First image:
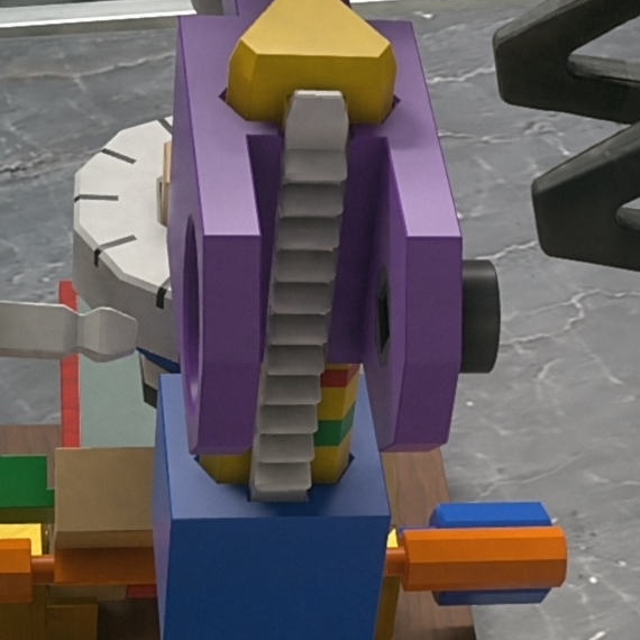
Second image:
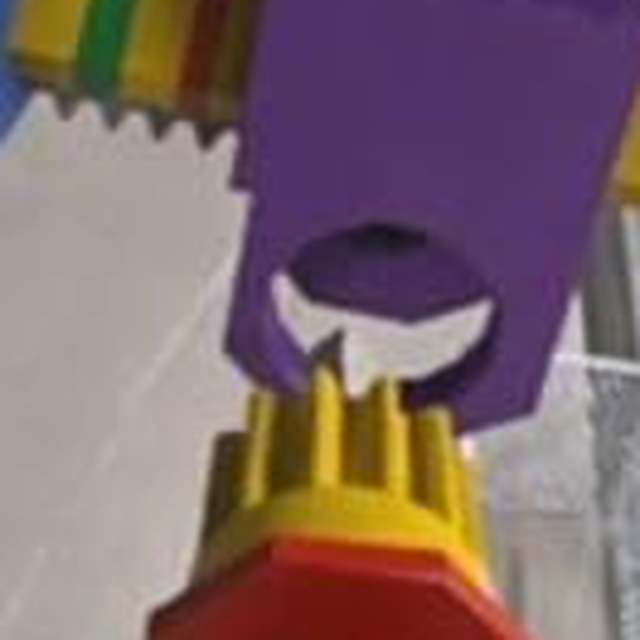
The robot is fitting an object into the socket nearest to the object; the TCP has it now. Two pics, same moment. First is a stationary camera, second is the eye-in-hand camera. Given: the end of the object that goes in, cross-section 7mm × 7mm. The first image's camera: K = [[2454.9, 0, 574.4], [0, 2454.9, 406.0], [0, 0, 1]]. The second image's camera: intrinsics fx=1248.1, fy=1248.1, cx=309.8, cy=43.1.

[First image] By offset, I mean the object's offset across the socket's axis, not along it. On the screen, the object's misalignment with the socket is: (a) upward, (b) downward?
(b) downward
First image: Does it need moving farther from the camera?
No.
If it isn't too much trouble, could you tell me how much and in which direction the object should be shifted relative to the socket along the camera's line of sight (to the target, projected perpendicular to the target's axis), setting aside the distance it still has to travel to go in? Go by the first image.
4 mm toward the camera
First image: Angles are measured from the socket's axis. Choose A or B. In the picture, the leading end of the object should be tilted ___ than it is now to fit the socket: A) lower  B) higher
B
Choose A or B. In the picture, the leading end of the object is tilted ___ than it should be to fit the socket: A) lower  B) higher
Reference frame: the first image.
A
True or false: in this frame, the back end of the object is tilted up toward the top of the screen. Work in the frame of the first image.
True
